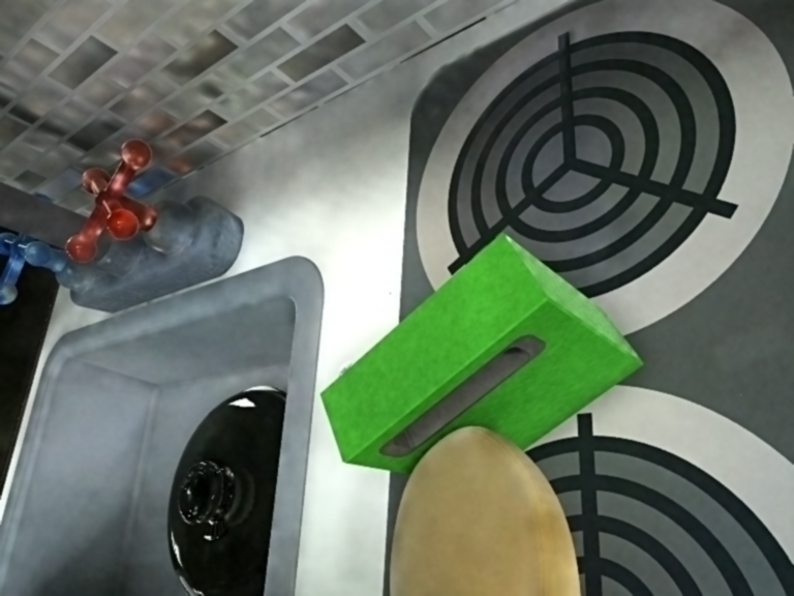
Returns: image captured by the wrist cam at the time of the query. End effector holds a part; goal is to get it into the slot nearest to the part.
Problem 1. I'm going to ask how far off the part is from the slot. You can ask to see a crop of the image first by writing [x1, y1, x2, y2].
[230, 156, 670, 596]
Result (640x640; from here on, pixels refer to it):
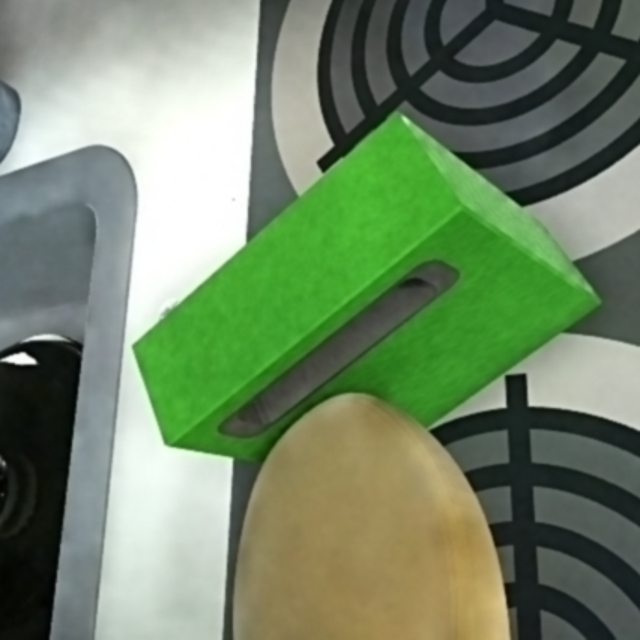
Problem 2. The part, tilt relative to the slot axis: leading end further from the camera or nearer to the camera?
further
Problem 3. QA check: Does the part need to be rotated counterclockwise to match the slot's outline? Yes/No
No
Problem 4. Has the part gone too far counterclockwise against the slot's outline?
Yes
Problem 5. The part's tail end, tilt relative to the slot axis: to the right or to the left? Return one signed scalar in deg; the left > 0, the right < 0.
9
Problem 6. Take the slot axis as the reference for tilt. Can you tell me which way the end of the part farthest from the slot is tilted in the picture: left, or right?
Left
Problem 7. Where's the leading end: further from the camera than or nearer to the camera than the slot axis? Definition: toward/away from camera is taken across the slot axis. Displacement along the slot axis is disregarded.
further
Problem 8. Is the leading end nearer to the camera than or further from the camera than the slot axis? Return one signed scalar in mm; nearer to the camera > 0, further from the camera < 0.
-12.8
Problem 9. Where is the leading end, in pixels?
(312, 416)
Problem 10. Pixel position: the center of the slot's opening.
(334, 355)
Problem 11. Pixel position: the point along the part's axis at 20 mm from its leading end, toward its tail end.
(341, 533)
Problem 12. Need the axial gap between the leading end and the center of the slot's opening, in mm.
1.4
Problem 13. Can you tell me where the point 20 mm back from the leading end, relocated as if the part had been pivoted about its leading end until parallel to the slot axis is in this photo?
(366, 534)
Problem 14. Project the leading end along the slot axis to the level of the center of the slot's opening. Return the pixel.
(308, 408)
